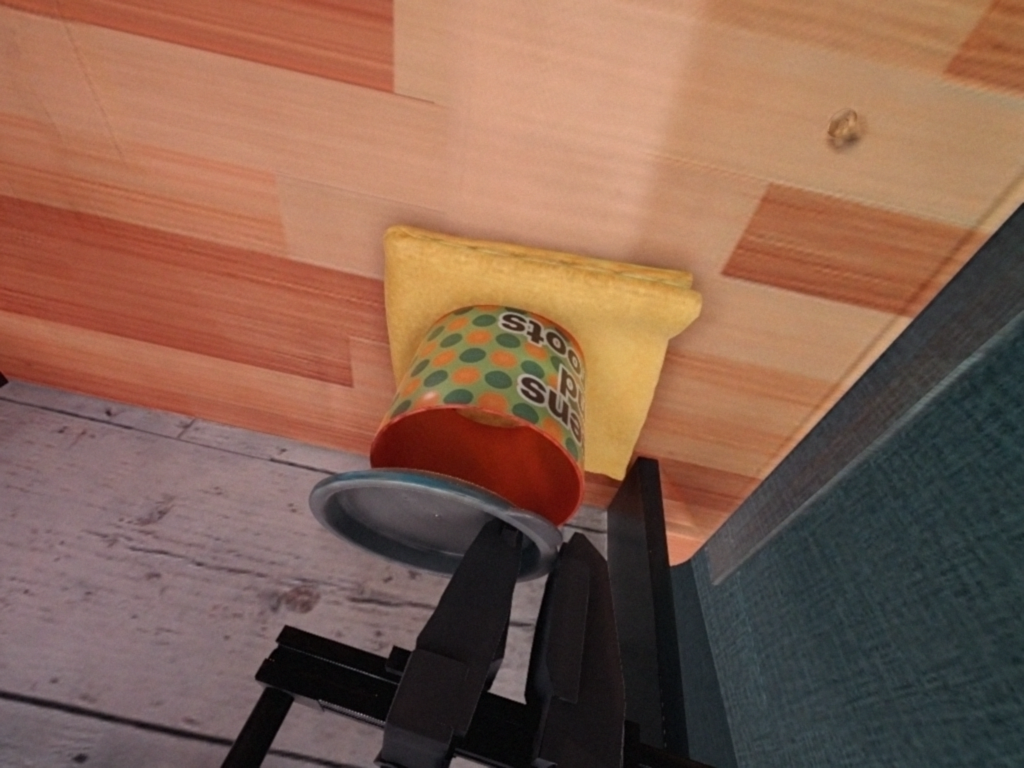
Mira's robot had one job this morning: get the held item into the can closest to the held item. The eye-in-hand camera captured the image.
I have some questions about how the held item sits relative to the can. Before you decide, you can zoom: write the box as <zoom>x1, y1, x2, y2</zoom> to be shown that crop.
<zoom>260, 308, 720, 768</zoom>
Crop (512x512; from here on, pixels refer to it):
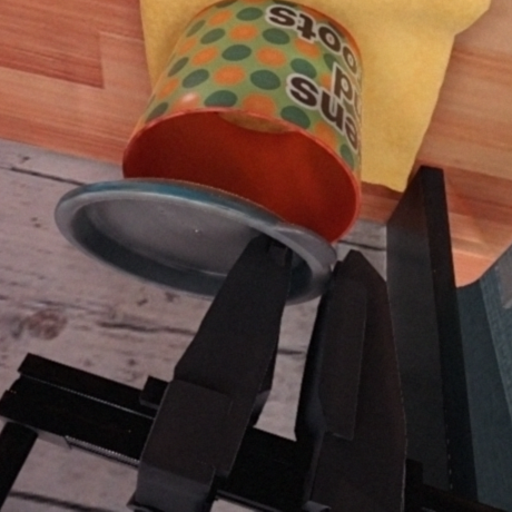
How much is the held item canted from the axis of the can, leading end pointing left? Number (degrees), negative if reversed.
0
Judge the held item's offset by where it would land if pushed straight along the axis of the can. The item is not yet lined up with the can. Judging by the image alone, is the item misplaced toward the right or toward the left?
Toward the left
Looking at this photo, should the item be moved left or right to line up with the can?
It should be moved right.
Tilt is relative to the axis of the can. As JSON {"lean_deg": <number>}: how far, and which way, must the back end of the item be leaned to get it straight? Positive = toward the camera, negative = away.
{"lean_deg": 9}
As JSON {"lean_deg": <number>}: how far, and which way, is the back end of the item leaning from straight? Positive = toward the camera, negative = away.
{"lean_deg": -9}
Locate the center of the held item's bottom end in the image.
(199,232)
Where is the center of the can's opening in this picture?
(239,195)
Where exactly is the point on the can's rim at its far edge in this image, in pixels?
(221,252)
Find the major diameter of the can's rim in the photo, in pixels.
235 px
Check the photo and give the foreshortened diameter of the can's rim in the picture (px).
140 px
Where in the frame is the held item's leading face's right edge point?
(308,260)
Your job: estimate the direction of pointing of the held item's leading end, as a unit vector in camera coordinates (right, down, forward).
[0.18, -0.76, 0.63]
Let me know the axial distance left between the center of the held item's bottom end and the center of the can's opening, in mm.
12.9 mm
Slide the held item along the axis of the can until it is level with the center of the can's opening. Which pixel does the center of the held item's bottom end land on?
(212,189)
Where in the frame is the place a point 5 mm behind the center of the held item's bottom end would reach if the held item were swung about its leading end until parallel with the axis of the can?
(194,250)
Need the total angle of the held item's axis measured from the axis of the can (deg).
9 degrees
